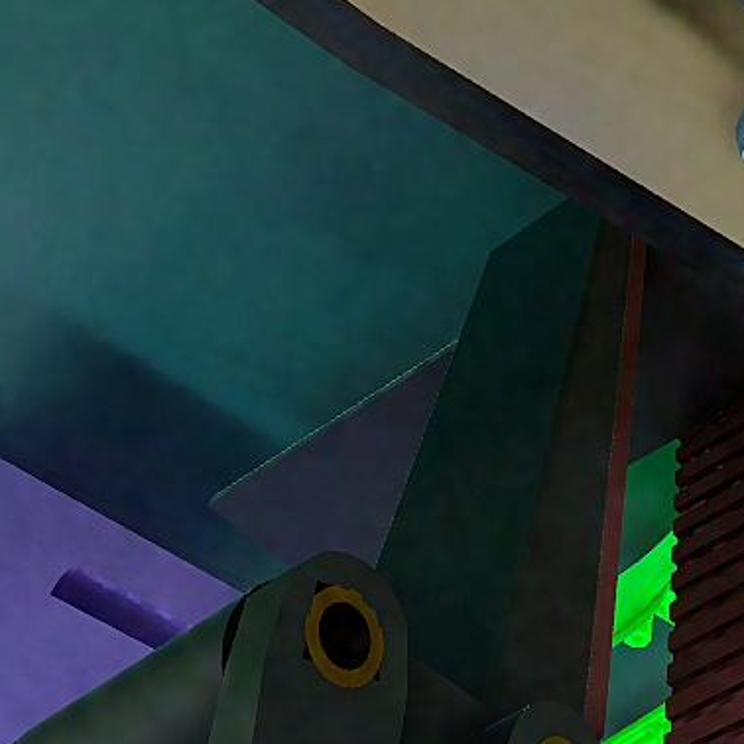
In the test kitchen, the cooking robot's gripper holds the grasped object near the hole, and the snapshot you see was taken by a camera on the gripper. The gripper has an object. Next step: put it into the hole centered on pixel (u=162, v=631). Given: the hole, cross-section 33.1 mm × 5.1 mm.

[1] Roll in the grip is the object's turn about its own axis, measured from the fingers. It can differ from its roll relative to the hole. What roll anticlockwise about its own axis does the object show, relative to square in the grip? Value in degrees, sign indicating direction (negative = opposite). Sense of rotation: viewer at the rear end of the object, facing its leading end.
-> -1
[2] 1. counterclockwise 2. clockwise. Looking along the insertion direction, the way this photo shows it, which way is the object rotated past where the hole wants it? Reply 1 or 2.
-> 2
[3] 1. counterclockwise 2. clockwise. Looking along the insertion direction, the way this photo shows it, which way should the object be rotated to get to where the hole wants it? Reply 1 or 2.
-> 1
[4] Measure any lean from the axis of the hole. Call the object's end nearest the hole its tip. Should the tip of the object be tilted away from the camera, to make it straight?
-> Yes
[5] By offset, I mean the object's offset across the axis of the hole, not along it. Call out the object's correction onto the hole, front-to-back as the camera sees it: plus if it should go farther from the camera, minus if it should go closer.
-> -19.6 mm
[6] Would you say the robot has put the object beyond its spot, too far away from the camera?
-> Yes
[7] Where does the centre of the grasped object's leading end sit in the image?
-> (287, 554)
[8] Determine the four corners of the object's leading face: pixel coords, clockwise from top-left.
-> (215, 490), (362, 600), (357, 616), (207, 505)
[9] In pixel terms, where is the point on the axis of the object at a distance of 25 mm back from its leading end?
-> (400, 487)
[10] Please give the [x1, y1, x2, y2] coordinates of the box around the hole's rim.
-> [49, 567, 260, 693]
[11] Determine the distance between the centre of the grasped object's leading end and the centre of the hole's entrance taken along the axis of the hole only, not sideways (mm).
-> 4.5
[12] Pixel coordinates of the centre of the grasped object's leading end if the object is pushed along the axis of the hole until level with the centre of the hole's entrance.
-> (273, 563)
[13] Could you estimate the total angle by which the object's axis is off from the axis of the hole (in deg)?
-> 13
